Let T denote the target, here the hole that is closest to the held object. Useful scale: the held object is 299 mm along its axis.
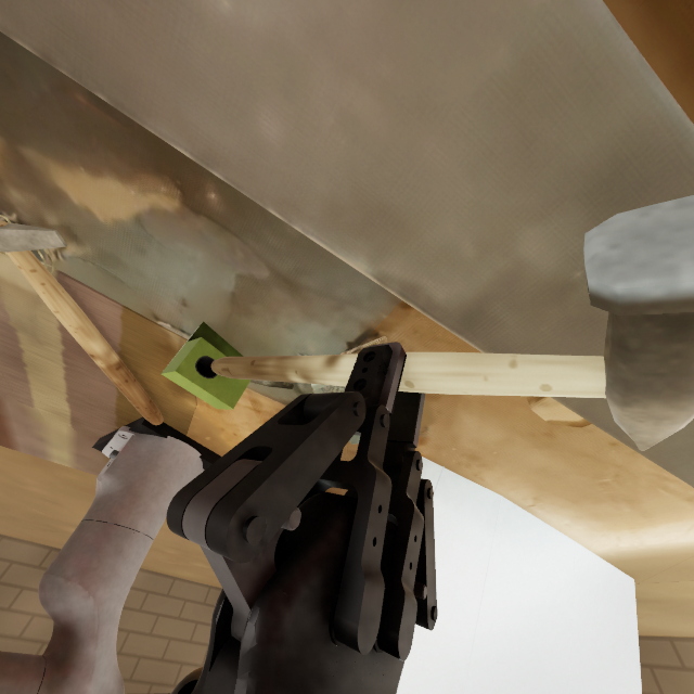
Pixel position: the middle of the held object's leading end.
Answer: (219, 367)
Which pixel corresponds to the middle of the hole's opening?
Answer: (207, 367)
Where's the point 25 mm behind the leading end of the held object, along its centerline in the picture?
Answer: (233, 367)
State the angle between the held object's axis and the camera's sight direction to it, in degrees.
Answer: 26.7
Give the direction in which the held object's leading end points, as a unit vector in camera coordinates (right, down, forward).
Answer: [-0.77, 0.03, 0.64]
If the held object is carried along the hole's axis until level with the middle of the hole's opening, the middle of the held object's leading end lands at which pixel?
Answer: (201, 370)
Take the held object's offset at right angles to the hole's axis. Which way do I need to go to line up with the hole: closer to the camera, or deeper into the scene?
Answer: Deeper into the scene.
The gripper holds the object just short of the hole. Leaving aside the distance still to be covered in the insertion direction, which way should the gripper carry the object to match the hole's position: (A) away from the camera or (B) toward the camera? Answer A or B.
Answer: A
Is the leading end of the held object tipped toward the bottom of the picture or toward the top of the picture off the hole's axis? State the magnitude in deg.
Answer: 5.4 deg up
